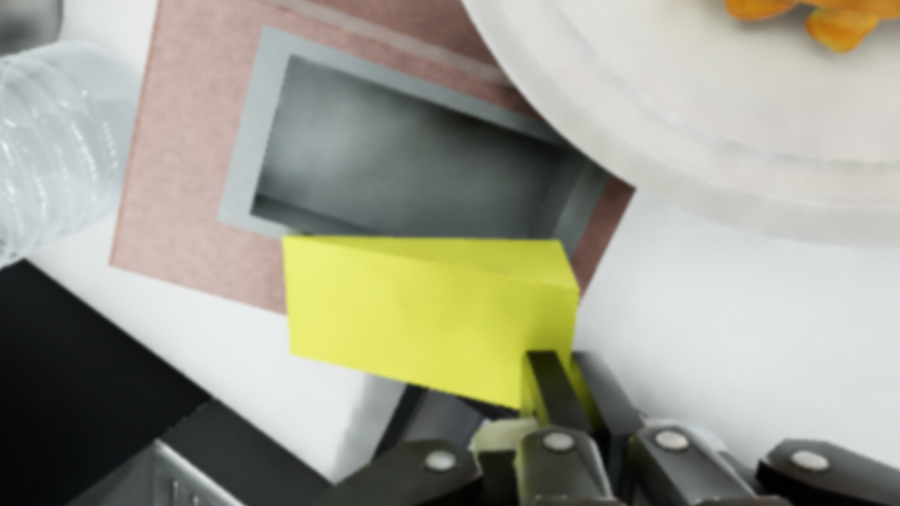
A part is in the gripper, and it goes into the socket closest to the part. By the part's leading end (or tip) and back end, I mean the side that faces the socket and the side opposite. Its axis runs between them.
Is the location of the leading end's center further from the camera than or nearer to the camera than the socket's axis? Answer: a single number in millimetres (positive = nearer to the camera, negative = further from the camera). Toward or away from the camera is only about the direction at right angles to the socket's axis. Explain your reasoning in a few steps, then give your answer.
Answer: Leading end at x=419, y=299, socket at x=416, y=185
Gap along the axis ≈ 5.9 mm
Pushed straight in, it lands at x=417, y=288
Its miss has a component of 100.9 px further from the camera
Scale that way ≈ 4.14 px/mm
Offset = 100.9 / 4.14 = 24.4 mm
Answer: -24.4
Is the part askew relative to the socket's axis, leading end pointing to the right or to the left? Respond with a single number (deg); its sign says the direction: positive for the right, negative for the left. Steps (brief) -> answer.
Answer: Leading end at x=419, y=299
20 mm back along its center line: x=420, y=339
If it were straight, that would be at x=426, y=340
The difference has a component of 5.2 px to the left
At about 4.83 px/mm, that's 5.2 / 4.83 = 1.1 mm
Its back end leans asin(1.1 / 20) = 3° that way, so its leading end points to the right
Answer: +3
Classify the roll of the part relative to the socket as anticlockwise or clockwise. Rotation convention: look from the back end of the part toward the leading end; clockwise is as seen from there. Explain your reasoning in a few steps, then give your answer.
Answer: Across its leading end, its midline runs from x=286, y=296 to x=553, y=301
Matched to the socket, that would run from x=290, y=258 to x=542, y=338
So it's rolled about 18° anticlockwise
Answer: anticlockwise
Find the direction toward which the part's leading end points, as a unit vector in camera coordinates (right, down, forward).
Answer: [0.02, -0.48, 0.87]
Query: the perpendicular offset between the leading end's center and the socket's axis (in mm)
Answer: 24.7
